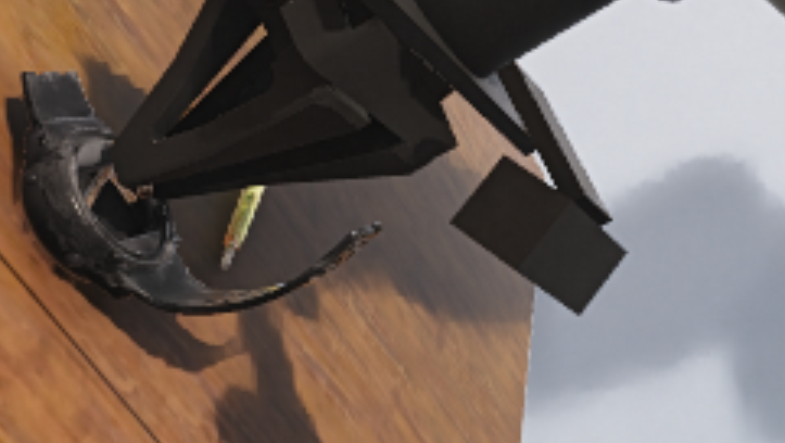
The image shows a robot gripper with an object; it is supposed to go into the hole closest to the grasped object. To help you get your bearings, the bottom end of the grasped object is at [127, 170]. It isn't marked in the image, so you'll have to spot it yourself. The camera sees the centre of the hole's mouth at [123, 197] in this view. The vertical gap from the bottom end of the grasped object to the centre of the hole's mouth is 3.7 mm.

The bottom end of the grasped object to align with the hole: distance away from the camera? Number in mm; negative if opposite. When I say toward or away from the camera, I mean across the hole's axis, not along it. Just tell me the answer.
-2.7

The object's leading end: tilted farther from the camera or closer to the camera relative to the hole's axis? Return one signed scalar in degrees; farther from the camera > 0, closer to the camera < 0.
4

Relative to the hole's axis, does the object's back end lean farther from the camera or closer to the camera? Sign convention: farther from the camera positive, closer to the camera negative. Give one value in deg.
-4
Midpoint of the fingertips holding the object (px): [132, 176]
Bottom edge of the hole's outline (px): [156, 250]
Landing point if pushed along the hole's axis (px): [115, 175]
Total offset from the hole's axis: 7.1 mm
